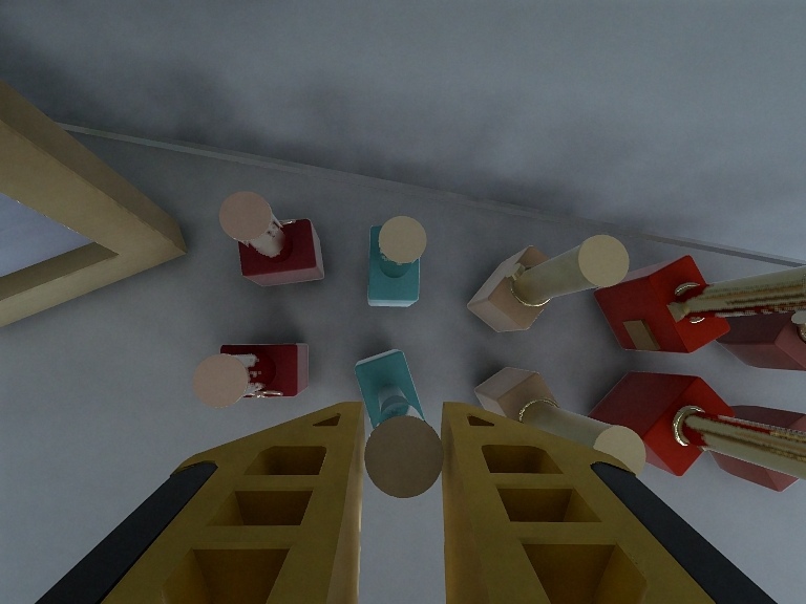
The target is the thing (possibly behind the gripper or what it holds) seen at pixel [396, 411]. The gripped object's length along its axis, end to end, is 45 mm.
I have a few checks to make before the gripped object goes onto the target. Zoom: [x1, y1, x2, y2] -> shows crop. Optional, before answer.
[340, 380, 450, 490]
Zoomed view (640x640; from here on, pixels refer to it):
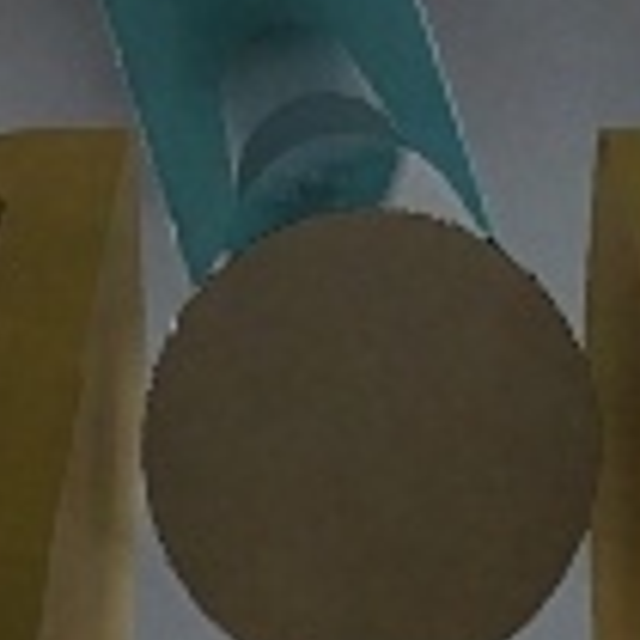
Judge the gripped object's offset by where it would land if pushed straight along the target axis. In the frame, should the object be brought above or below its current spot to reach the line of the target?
Above
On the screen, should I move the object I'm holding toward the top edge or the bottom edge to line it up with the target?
top
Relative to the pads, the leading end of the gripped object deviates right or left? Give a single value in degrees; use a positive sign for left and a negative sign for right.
0
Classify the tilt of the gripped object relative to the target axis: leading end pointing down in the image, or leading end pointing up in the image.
Down
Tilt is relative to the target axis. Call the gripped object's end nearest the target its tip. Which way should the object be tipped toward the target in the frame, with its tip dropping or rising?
rising
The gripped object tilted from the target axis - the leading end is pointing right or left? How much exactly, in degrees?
Right, 3°
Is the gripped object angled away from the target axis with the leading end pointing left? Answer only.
No
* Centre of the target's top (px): (326, 183)
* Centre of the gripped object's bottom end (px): (350, 260)
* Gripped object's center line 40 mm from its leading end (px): (368, 415)
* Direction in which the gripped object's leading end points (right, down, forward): [-0.02, 0.16, 0.99]
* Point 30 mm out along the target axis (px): (375, 309)
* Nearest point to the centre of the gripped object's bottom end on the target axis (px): (330, 194)
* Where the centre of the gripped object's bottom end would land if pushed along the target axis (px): (345, 247)
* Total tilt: 5°
